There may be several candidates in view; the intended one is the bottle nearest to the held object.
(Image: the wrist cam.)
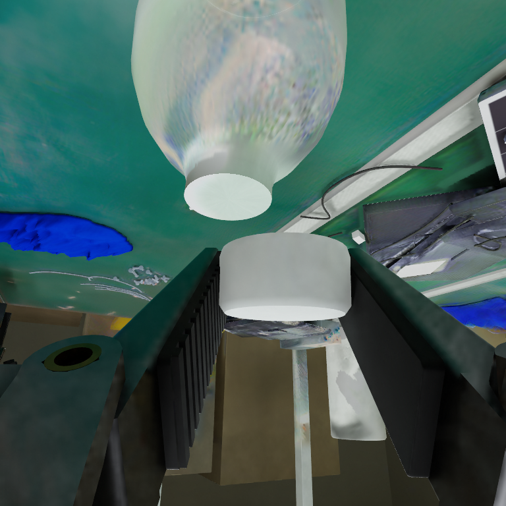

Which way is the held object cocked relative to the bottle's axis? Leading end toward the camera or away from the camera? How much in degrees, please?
Toward, 6°
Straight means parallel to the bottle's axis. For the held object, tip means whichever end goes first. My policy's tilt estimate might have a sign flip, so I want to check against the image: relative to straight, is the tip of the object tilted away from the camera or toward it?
The tip is tilted toward the camera.
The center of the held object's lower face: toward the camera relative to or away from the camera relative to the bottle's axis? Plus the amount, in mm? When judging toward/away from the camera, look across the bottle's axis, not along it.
Toward, 12.8 mm
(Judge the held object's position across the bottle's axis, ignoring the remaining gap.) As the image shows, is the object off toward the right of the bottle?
Yes
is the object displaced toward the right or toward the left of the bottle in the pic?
toward the right
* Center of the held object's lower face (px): (283, 253)
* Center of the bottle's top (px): (228, 199)
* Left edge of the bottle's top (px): (184, 198)
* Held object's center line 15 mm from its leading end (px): (284, 307)
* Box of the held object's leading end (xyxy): [220, 231, 349, 269]
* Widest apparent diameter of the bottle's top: 88 px
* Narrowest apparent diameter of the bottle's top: 46 px
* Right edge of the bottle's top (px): (272, 200)
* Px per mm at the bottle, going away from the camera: 1.6
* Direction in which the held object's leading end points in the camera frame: [0.02, -0.96, 0.29]
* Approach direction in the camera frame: [0.01, -0.92, 0.39]
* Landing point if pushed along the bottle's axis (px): (282, 178)
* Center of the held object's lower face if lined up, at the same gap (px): (224, 268)
